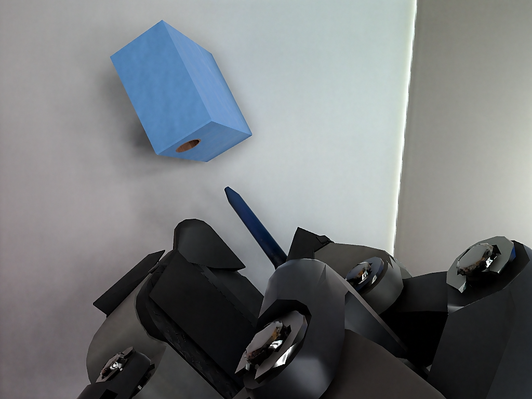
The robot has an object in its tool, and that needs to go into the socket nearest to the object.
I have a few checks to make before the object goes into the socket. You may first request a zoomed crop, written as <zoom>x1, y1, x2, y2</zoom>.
<zoom>120, 120, 330, 330</zoom>
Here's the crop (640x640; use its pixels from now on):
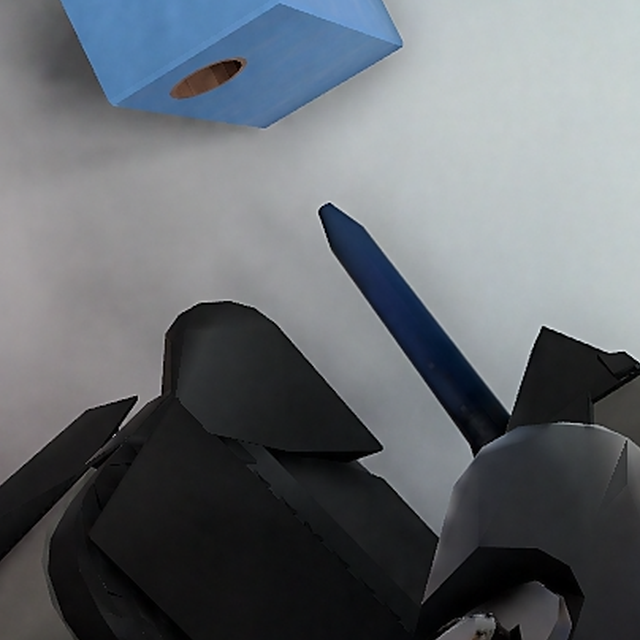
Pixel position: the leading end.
(324, 207)
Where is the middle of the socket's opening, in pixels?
(208, 78)
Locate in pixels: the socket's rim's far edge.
(213, 87)
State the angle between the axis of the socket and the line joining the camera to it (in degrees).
73.2
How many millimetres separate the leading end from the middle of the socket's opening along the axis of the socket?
17 mm
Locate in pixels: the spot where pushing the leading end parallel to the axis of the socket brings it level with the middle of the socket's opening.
(250, 57)
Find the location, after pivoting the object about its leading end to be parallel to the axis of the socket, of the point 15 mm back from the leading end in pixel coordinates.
(392, 346)
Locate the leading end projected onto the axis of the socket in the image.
(281, 228)
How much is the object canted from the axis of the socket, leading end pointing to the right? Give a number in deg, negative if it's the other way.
-9.8
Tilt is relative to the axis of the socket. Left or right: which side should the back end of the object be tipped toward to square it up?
Left
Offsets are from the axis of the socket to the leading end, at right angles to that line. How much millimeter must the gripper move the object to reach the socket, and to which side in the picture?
5 mm to the left
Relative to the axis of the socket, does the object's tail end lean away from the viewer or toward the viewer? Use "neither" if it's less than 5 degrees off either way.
Toward
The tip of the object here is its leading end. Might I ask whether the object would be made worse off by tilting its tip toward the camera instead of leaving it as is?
No
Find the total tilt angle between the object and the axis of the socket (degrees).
14.3
